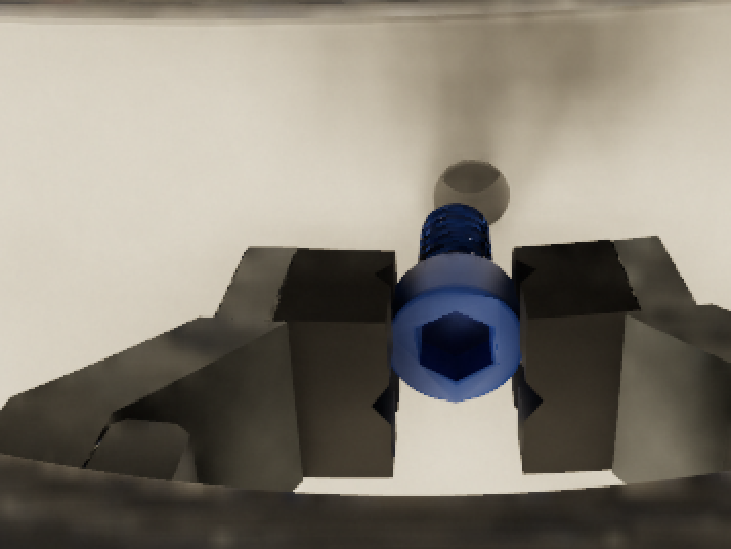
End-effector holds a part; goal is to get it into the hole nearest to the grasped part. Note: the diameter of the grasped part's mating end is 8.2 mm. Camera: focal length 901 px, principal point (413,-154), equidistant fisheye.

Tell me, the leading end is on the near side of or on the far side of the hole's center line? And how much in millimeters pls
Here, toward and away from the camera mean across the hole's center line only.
4 mm to the far side
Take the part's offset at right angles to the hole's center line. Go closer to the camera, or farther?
Closer.
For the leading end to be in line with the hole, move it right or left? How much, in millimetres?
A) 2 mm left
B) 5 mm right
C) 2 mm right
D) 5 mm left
C
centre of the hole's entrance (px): (471,195)
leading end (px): (455,232)
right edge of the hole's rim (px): (509,193)
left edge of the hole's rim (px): (434,197)
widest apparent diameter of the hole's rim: 74 px
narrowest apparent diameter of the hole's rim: 68 px
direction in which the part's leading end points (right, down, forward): [0.04, 0.04, 1.00]
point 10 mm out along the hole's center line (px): (473,224)
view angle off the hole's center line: 19°
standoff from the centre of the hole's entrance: 2 mm
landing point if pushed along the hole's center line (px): (455,227)
